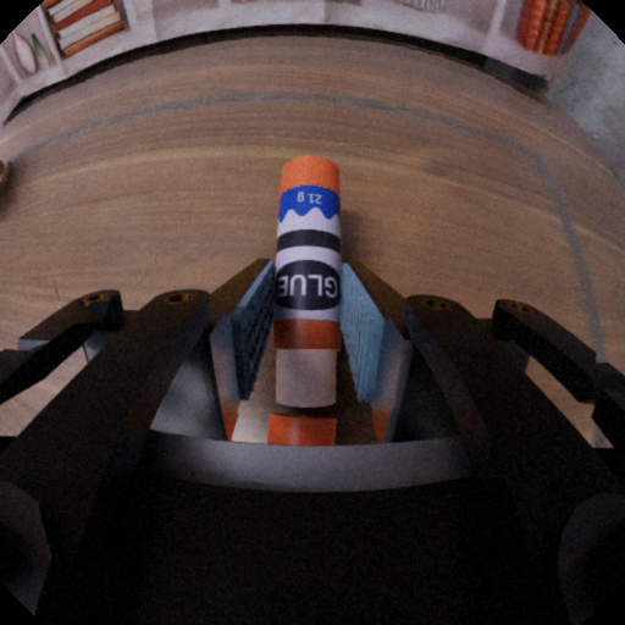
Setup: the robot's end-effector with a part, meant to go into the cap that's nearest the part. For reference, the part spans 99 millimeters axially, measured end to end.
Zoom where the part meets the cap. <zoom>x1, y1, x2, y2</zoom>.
<zoom>170, 180, 460, 470</zoom>
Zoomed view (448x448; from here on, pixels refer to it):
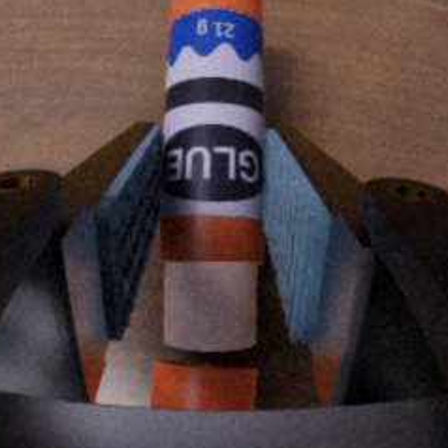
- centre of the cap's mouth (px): (205, 365)
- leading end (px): (209, 342)
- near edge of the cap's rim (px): (205, 367)
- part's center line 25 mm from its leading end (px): (211, 242)
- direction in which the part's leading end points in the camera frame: [-0.02, 0.99, -0.13]
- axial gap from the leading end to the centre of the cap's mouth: 6.0 mm
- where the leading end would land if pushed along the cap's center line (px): (207, 366)

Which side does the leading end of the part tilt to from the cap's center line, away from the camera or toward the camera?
away

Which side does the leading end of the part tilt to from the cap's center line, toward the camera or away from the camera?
away

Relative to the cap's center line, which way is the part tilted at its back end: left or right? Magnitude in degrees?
4.1° left

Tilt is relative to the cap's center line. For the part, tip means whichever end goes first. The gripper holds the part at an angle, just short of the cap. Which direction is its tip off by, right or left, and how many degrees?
Right, 4.1 degrees
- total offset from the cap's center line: 1.9 mm
